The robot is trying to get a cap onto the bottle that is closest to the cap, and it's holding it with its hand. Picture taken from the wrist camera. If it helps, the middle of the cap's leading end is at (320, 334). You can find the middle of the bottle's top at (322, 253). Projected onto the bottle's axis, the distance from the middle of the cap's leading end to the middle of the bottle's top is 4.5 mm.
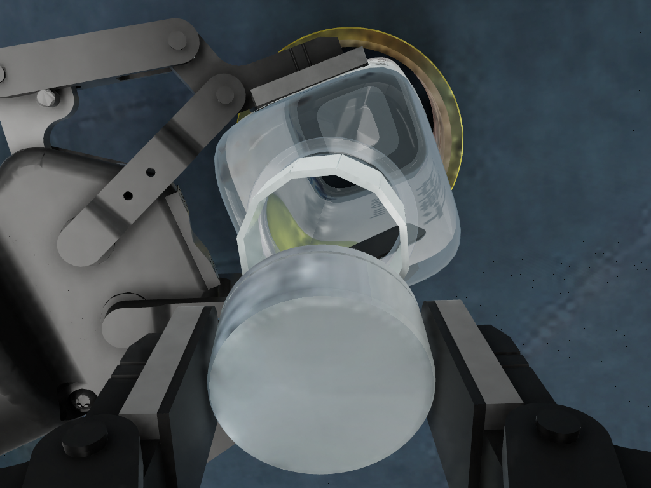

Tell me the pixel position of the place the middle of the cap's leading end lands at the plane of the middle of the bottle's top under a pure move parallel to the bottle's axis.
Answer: (322, 324)

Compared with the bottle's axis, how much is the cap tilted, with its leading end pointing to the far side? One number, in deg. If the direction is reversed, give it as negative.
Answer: -5

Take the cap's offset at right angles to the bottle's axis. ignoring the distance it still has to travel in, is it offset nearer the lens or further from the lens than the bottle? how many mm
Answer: further from the lens, 15.3 mm

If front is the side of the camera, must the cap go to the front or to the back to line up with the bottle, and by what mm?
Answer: To the front, 15.3 mm.

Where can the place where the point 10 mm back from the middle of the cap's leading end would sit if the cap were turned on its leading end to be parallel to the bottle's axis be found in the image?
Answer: (315, 359)

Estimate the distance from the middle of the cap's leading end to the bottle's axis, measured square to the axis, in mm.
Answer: 15.7 mm
